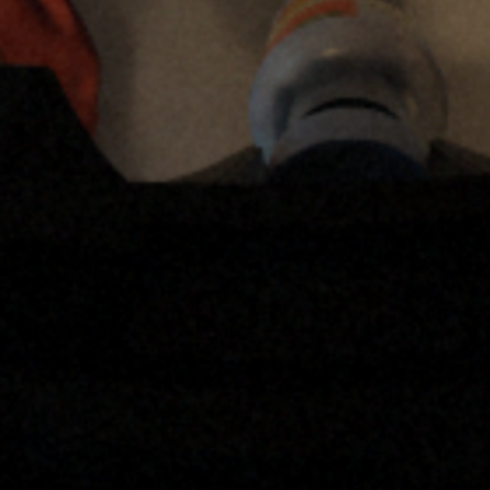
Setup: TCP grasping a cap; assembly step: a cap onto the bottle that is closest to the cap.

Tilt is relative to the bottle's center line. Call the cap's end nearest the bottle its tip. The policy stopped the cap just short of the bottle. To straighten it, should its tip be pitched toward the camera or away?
Its tip should be pitched away from the camera.
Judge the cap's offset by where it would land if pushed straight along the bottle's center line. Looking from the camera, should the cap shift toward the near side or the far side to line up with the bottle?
Near side
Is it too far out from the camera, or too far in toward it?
Too far out from the camera, 2.5 mm.
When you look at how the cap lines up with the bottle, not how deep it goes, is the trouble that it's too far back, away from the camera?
Yes
